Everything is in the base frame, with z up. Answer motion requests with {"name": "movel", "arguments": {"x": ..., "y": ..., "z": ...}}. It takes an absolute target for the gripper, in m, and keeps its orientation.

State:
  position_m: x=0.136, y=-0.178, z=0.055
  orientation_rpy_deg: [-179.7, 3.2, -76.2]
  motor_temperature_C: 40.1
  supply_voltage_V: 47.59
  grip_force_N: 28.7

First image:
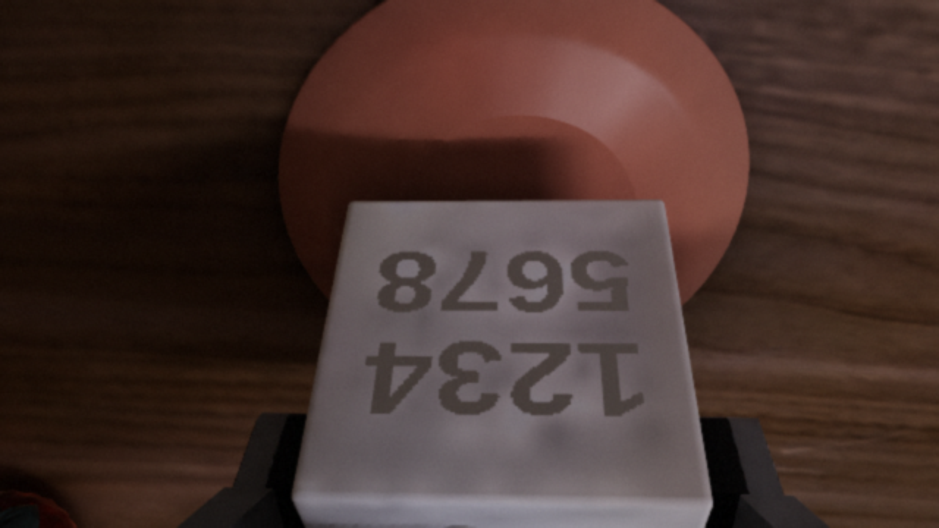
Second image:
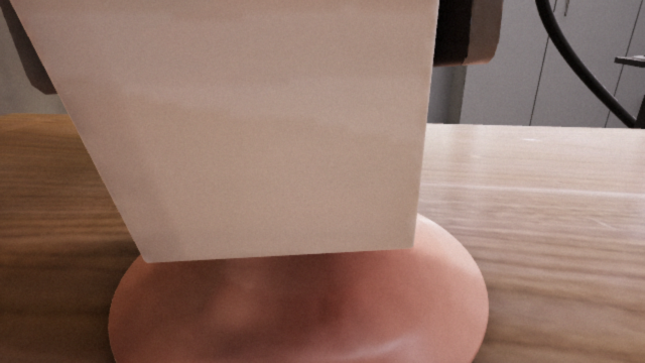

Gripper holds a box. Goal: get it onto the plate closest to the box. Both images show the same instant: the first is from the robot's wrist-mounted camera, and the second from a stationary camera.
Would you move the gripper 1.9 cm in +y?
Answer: {"name": "movel", "arguments": {"x": 0.136, "y": -0.159, "z": 0.055}}

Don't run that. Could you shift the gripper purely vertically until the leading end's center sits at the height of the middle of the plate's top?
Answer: {"name": "movel", "arguments": {"x": 0.136, "y": -0.178, "z": 0.037}}
